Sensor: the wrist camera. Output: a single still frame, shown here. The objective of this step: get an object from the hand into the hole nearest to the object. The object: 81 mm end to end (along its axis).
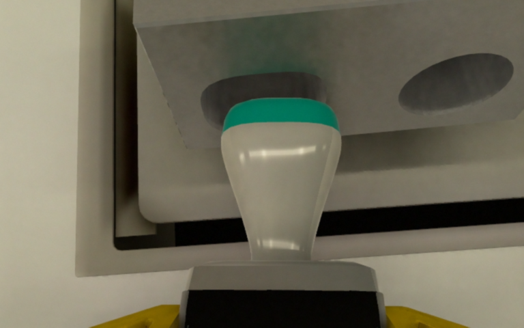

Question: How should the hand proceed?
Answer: Tilt the object's back end 6 deg right, pivoting on its leading end. Shift the object 4 mm left. Then guide it straight in.
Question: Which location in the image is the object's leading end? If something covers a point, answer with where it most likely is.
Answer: (280, 113)
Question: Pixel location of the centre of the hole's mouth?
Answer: (264, 105)
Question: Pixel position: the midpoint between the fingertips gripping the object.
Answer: (281, 327)
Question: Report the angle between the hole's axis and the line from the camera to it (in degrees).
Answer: 59
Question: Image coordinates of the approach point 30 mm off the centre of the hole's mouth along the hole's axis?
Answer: (276, 224)
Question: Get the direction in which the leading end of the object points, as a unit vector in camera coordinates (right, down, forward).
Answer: [0.01, -0.91, 0.42]
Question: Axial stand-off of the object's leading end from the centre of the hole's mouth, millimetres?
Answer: 3 mm
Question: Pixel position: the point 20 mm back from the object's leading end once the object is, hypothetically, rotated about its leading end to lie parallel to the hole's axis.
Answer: (289, 191)
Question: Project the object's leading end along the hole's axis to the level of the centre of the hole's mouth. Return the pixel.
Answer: (279, 104)
